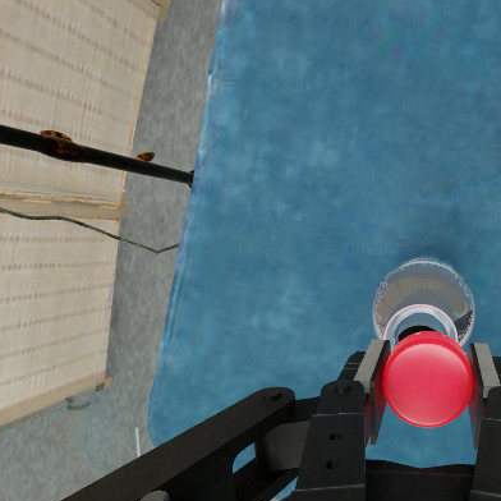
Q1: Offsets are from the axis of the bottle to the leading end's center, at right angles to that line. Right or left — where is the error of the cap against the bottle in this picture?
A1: Right
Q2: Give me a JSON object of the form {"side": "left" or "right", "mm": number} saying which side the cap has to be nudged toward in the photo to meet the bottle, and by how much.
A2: {"side": "left", "mm": 3.7}
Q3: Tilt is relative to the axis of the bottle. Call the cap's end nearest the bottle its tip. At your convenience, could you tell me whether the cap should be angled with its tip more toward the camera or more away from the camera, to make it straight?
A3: Toward
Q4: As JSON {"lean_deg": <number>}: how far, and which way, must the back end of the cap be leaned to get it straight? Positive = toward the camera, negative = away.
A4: {"lean_deg": -6}
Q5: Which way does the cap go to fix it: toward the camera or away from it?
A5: Toward the camera, 2.6 mm.
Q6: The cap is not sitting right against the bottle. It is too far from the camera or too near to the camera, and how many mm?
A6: Too far from the camera, by 2.6 mm.
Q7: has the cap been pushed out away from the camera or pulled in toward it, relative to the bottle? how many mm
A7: pushed out away from the camera, 2.6 mm
